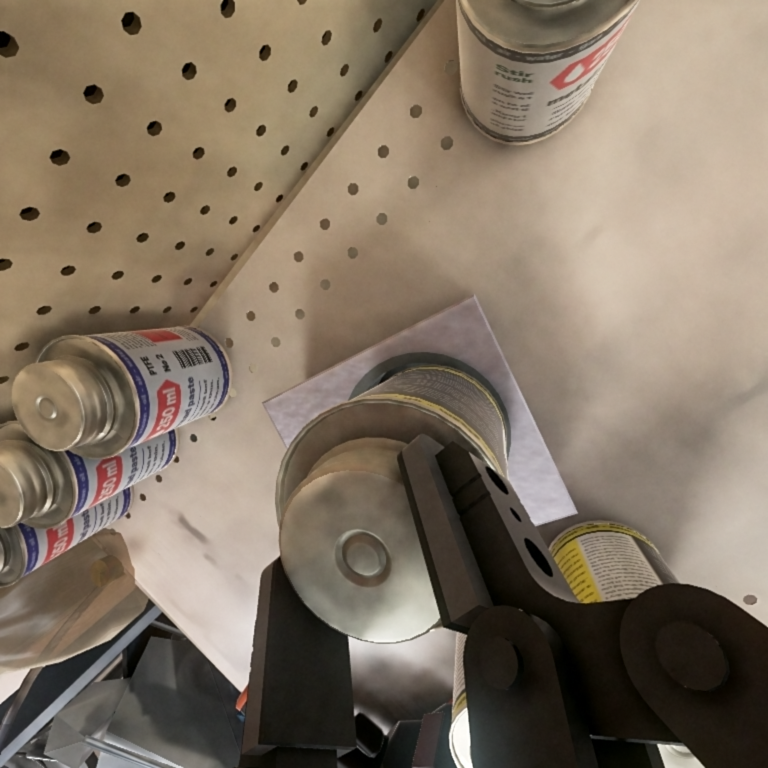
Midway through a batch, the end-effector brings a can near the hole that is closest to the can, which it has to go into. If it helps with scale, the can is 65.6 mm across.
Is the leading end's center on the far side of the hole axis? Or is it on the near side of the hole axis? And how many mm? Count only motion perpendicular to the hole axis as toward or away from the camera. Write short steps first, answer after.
Leading end at (432, 435), hole at (422, 435)
Gap along the axis ≈ 8.3 mm
Pushed straight in, it lands at (434, 429)
Its miss has a component of 9.7 px to the near side
Scale that way ≈ 1.94 px/mm
Offset = 9.7 / 1.94 = 5.0 mm
Answer: near side, 5.0 mm
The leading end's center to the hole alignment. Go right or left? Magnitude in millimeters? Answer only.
left, 4.1 mm
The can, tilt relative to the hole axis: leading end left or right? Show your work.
Leading end at (432, 435)
50 mm back along its center line: (408, 476)
If it were straight, that would be at (416, 484)
The difference has a component of 9.9 px left
At about 3.0 px/mm, that's 9.9 / 3.0 = 3.3 mm
Its back end leans asin(3.3 / 50) = 4° that way, so its leading end points right
Answer: right
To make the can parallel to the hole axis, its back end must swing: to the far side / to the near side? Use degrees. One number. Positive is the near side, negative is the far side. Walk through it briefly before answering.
If it were straight, the can would be seen about 20° from end-on
It's seen about 19° from end-on
Its back end leans 20 - 19 = 1° to the near side, so its leading end points to the far side
Answer: -1
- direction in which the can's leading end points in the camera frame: [0.28, -0.15, 0.95]
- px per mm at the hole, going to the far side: 1.9
